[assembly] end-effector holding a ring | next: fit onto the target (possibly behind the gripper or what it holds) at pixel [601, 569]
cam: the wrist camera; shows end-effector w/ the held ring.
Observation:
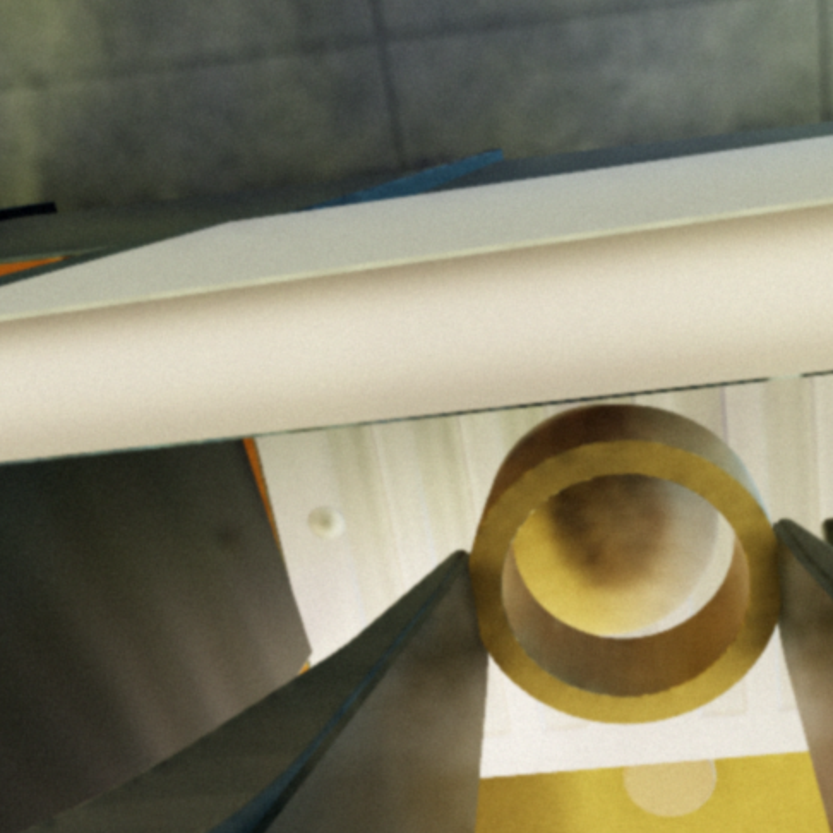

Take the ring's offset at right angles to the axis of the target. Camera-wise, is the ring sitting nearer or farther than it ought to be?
nearer

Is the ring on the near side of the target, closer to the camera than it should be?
Yes

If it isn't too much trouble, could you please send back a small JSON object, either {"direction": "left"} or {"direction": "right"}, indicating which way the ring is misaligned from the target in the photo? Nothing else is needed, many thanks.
{"direction": "right"}

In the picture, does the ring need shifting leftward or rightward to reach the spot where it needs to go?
It needs shifting leftward.

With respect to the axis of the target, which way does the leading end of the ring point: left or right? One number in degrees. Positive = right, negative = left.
0
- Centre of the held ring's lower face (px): (623, 540)
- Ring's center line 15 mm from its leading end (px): (625, 588)
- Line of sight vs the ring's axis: 24°
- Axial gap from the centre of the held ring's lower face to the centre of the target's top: 9.8 mm
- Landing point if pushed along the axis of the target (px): (622, 514)
